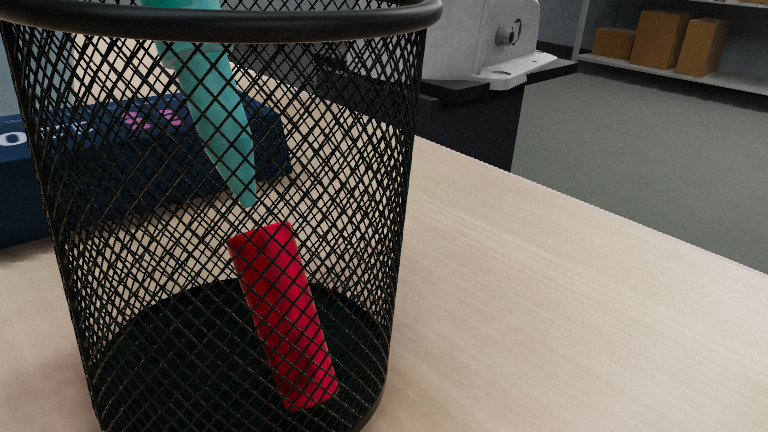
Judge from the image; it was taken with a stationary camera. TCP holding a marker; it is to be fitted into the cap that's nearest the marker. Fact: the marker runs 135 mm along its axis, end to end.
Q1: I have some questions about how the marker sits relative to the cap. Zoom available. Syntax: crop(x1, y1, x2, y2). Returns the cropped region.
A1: crop(150, 30, 360, 240)
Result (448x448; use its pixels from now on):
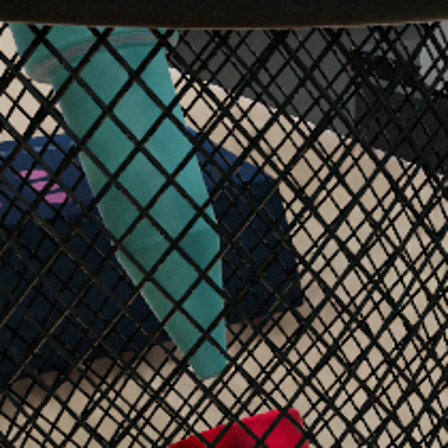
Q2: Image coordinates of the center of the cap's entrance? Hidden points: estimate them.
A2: [229, 429]
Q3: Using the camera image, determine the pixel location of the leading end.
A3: [214, 377]
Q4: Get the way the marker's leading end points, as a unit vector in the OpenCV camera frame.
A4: [0.30, 0.95, 0.11]
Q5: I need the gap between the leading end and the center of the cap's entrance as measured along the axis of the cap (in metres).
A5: 0.005
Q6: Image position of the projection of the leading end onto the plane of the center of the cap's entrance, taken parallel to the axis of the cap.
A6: [228, 419]
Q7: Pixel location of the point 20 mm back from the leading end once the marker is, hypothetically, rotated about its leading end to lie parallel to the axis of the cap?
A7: [157, 203]
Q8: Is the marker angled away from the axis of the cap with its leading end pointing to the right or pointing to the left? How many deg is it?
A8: 0.8° right
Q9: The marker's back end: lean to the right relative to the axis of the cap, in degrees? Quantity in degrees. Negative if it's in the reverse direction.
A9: -0.8
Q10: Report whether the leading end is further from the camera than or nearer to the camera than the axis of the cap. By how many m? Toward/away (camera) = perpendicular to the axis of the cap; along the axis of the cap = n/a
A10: Can't tell exactly from this view: somewhere between 0.020 m nearer and 0.009 m nearer. I'd look again from closer, or from another side.
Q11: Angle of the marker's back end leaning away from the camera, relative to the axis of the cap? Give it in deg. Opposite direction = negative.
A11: -9.0
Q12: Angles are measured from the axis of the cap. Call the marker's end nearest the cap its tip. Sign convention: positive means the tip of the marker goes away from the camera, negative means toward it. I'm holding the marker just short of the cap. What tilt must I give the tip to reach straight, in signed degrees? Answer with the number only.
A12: -9.0
